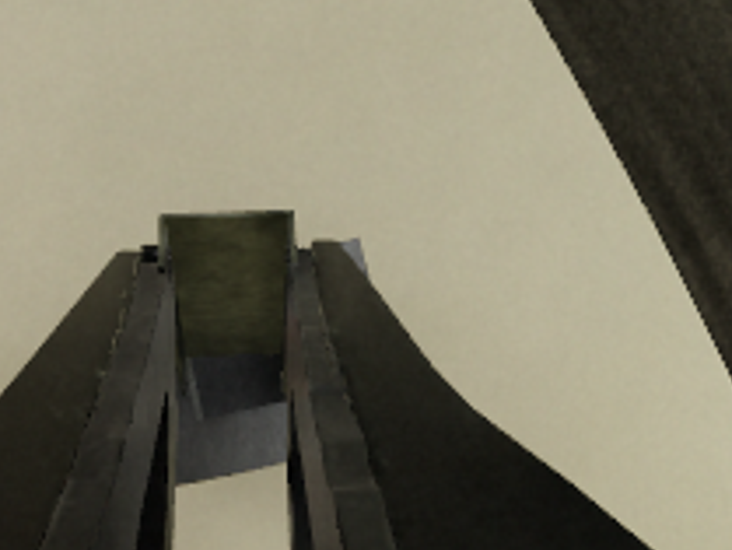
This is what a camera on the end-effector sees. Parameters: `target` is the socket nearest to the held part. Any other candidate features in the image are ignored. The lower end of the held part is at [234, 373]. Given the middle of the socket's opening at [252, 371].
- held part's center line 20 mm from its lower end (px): [230, 303]
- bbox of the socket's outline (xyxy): [181, 320, 324, 420]
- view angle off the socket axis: 2 degrees
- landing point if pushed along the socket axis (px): [234, 375]
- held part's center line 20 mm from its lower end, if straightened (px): [231, 365]
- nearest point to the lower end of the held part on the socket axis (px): [252, 369]
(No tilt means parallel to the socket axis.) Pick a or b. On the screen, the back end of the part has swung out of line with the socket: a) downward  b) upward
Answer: b
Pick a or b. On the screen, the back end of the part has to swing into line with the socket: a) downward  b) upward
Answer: a
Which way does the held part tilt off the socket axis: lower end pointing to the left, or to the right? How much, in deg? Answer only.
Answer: 0 degrees
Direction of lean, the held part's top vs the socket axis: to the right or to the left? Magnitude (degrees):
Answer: 0 degrees
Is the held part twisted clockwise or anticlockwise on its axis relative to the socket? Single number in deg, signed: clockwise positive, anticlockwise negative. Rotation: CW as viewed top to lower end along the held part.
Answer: 11
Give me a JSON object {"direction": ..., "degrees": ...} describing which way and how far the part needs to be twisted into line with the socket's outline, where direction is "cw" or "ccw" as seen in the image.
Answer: {"direction": "ccw", "degrees": 11}
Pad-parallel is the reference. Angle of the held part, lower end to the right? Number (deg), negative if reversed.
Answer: 0
